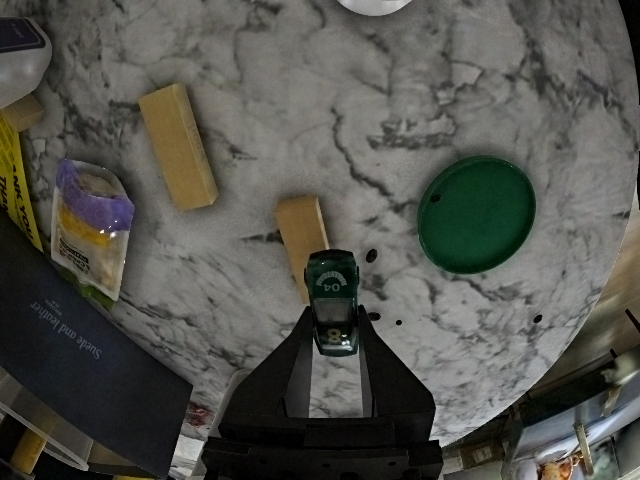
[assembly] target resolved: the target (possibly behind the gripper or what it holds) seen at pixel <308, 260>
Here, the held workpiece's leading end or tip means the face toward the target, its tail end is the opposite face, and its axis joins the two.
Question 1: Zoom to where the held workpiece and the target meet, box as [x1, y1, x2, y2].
[210, 140, 440, 370]
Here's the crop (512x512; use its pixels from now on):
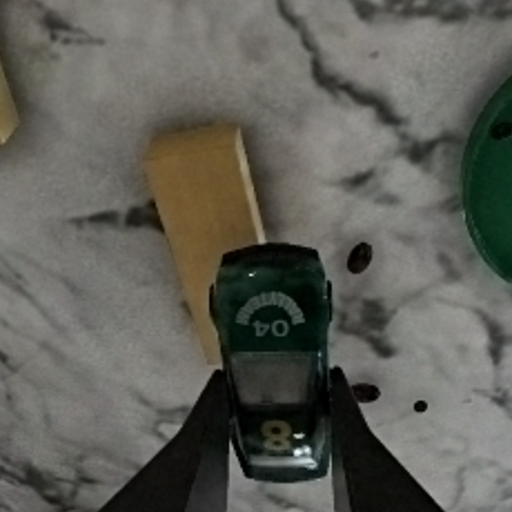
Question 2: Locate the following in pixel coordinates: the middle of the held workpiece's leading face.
(277, 347)
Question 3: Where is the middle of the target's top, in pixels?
(219, 267)
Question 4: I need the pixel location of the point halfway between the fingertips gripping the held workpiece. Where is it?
(282, 389)
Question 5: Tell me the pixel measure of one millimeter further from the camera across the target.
2.9
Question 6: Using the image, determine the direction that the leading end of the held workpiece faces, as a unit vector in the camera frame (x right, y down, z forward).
[0.05, -0.53, 0.85]
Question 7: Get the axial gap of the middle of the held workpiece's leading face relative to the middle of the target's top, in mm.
30.9 mm
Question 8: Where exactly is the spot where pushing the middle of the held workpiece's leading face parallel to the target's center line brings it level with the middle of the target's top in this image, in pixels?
(277, 273)
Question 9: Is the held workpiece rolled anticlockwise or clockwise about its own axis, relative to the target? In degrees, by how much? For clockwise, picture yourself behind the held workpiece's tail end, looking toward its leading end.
clockwise, 6°
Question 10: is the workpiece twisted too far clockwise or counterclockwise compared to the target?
clockwise
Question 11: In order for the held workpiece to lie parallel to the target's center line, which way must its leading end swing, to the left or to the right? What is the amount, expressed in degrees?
left, 1°
